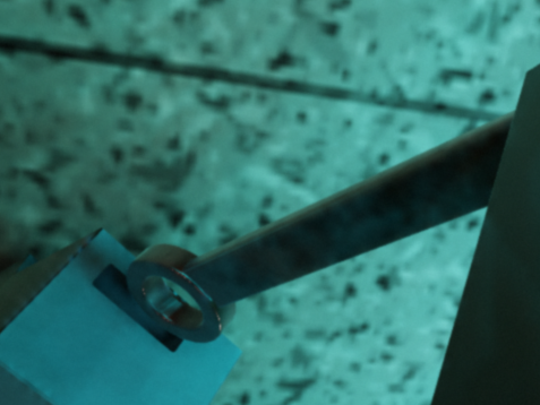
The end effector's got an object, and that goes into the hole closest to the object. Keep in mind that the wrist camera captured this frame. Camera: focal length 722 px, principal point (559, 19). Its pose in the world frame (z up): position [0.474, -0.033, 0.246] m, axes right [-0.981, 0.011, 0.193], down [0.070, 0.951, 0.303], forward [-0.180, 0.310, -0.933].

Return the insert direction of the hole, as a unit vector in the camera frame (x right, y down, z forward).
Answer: [-0.81, 0.41, 0.43]
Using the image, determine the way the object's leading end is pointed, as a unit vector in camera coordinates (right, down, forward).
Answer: [-0.76, 0.40, 0.51]
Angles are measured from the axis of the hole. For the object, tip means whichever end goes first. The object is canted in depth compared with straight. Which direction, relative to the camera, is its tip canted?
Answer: Away from the camera
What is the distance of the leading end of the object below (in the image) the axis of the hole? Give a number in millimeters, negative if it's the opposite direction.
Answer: 0.5
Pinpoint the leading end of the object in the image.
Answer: (154, 305)
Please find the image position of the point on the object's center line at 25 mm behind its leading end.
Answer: (197, 287)
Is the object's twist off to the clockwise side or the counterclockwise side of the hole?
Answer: clockwise
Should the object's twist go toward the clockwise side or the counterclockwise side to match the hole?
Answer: counterclockwise
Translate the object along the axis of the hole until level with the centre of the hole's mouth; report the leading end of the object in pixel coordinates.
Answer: (142, 310)
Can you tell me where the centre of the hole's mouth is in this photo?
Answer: (142, 308)
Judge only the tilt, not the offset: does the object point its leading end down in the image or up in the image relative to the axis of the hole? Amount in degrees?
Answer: 0 deg
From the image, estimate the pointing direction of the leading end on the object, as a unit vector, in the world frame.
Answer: [0.68, 0.53, -0.50]
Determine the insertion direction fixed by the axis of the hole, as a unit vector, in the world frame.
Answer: [0.74, 0.51, -0.43]
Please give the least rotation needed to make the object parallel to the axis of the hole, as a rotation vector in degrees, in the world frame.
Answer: [2, -4, -2]
